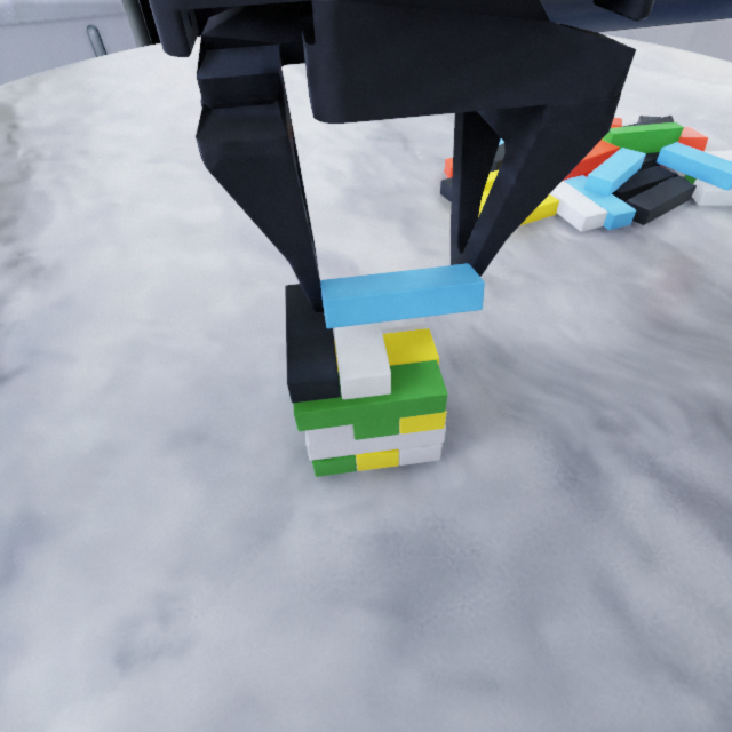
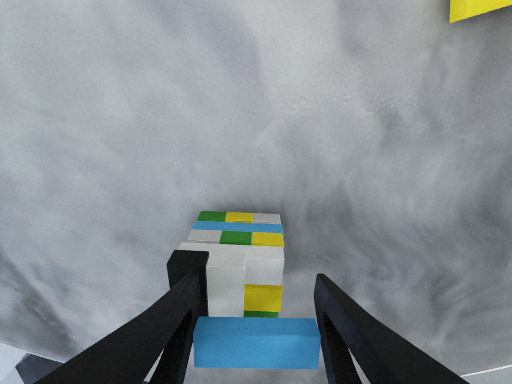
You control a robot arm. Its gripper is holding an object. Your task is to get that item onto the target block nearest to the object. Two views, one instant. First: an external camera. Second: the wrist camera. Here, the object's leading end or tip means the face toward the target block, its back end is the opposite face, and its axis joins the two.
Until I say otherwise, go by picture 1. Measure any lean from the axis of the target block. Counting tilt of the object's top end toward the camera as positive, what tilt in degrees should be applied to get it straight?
13°
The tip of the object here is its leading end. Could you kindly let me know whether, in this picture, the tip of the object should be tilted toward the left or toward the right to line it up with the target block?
The tip should be tilted toward the left.
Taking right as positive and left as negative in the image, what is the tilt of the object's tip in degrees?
2°
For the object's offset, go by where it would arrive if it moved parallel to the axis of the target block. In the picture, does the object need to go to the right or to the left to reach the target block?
It needs to go to the right.
